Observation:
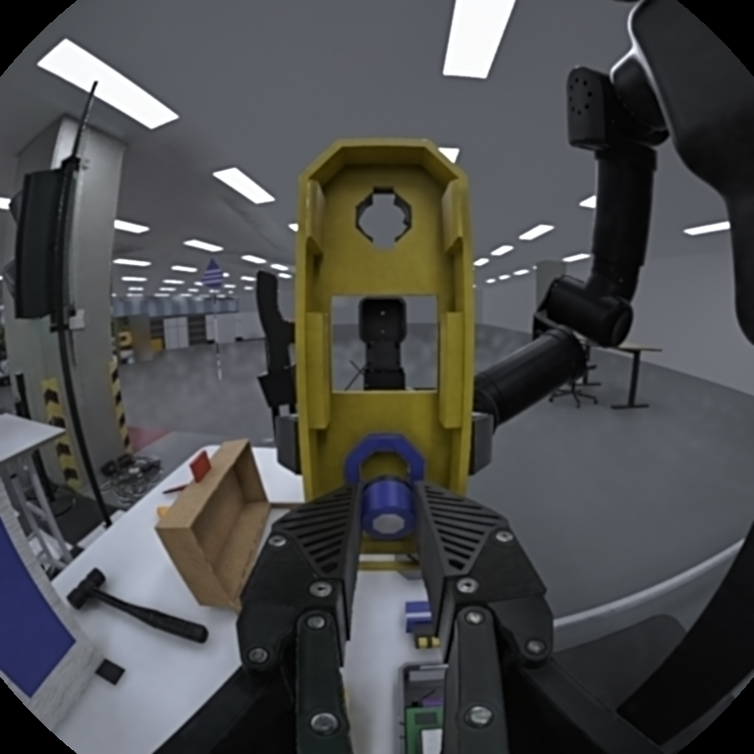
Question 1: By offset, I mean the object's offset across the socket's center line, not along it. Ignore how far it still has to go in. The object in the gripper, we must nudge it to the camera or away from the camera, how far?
To the camera, 3.7 mm.
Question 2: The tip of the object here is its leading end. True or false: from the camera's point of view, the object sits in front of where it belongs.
False
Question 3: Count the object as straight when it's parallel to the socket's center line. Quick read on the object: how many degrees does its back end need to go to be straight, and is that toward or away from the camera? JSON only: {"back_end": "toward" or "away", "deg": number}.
{"back_end": "toward", "deg": 19}
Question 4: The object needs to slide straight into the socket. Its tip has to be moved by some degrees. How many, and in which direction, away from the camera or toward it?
19 degrees, away from the camera.
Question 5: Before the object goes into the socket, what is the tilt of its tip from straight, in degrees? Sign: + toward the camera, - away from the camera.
+19°
